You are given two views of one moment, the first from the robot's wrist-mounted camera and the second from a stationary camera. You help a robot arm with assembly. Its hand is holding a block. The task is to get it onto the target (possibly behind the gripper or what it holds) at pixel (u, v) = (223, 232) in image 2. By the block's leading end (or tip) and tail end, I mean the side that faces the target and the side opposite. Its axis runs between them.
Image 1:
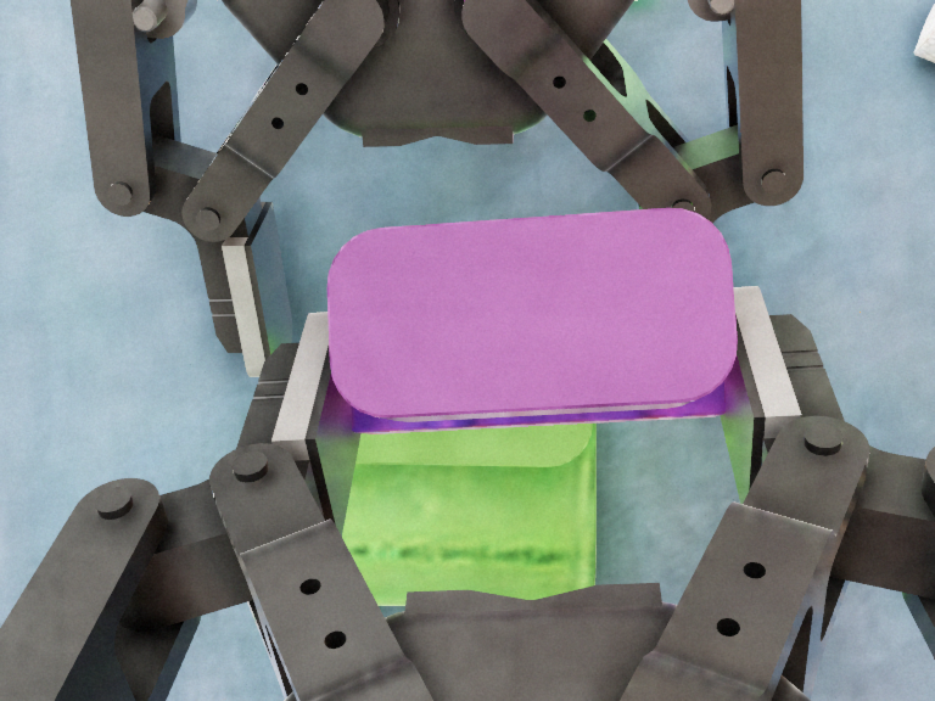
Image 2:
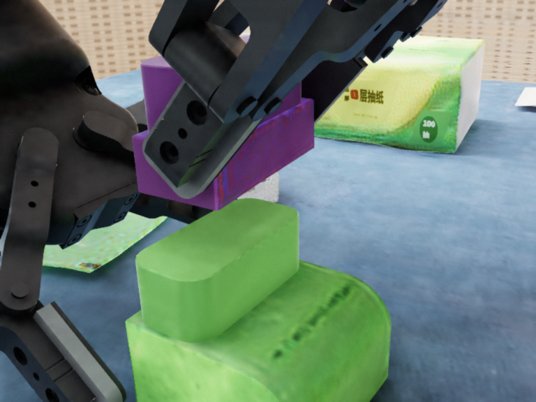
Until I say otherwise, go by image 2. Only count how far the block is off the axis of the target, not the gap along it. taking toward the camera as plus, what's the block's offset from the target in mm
-20.5 mm
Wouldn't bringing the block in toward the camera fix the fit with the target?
Yes
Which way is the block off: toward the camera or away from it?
Away from the camera, 20.5 mm.
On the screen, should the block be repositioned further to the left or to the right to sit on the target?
It should be repositioned further to the left.
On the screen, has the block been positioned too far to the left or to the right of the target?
It has been positioned too far to the right.
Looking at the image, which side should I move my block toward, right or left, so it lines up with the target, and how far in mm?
Left, 4.6 mm
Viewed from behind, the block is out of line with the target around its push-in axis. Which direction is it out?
Counterclockwise
